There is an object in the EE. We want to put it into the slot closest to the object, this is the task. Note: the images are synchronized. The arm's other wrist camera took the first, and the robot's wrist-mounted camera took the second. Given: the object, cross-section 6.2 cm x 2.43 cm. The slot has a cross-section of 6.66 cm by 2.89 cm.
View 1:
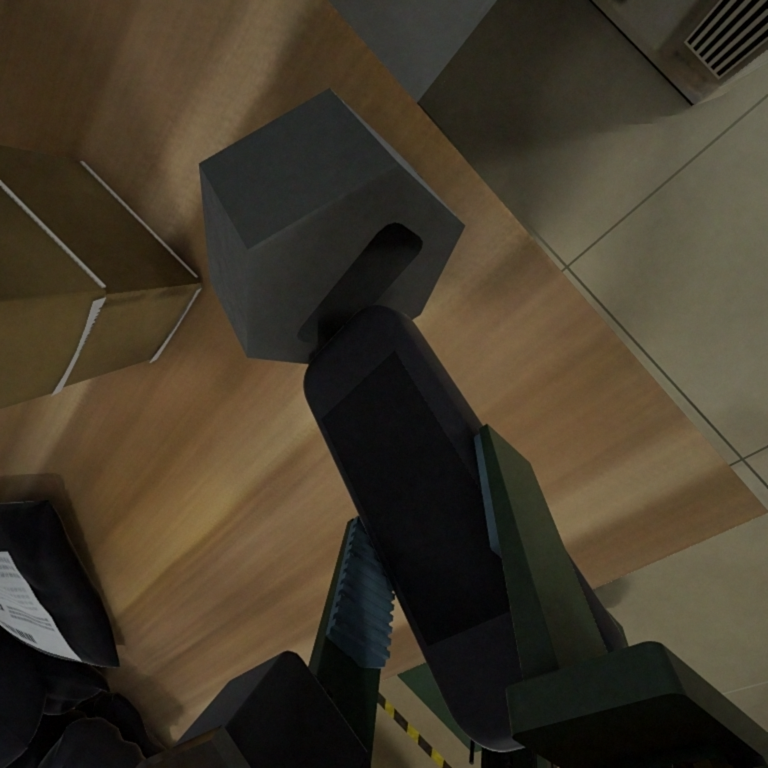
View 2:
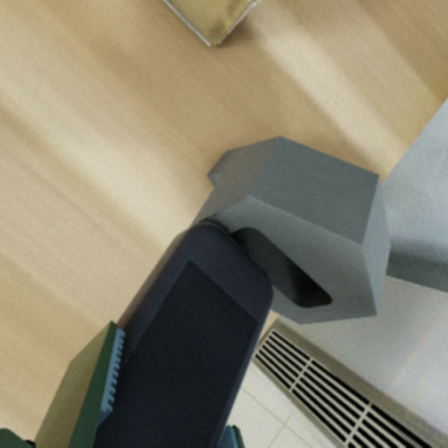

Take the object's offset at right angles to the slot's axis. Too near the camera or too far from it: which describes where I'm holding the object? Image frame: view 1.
Too far from it.
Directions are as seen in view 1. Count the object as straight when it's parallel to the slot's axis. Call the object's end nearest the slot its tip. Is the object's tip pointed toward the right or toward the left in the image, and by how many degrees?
Toward the right, 3°
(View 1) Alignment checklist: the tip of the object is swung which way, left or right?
right
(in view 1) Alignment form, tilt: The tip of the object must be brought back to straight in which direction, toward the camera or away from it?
The tip must be brought back 2° toward the camera.
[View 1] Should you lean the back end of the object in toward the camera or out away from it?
away
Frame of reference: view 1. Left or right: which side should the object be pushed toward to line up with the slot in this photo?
right
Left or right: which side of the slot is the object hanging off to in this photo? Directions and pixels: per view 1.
left
